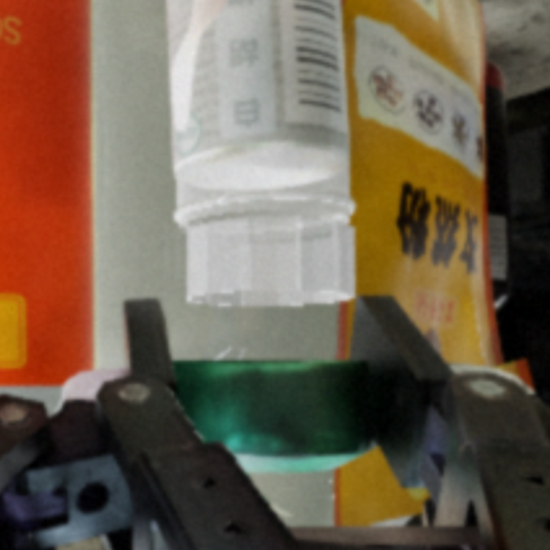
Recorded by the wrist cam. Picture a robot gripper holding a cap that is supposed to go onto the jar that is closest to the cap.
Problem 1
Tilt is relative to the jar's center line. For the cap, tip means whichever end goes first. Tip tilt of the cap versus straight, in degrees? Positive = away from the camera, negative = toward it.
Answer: -2°

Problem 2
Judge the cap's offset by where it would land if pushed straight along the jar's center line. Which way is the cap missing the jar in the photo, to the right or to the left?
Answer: It's missing it to the left.
